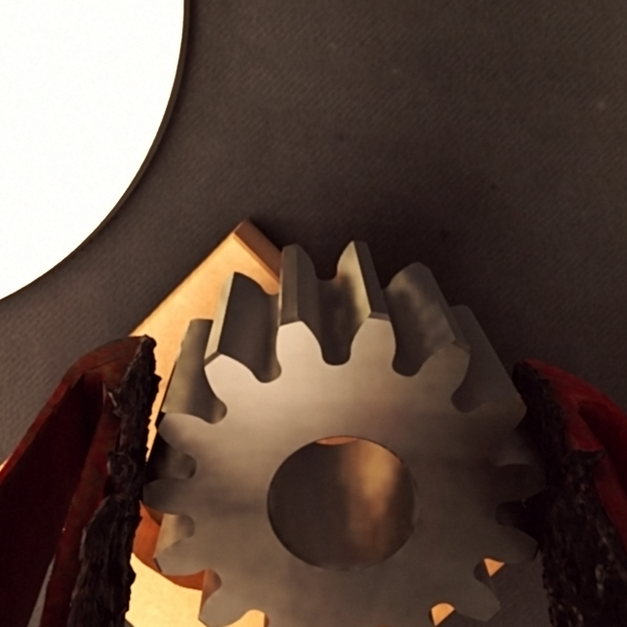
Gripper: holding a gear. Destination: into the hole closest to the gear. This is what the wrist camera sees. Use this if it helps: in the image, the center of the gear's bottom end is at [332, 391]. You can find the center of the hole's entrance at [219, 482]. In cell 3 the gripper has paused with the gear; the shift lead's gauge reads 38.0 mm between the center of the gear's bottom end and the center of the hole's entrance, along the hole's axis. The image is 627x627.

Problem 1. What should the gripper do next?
Swing the gear's tail end 3 deg left and 9 deg closer to the camera, pivoting on its leading end. Move the gear 15 mm left and 32 mm farther from the camera. Then guide it straight in.
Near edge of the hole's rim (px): [236, 369]
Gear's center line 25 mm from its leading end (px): [343, 503]
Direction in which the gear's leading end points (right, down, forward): [0.02, -0.24, 0.97]
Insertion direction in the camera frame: [0.05, -0.08, 1.00]
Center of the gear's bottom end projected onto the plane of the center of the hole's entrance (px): [327, 325]
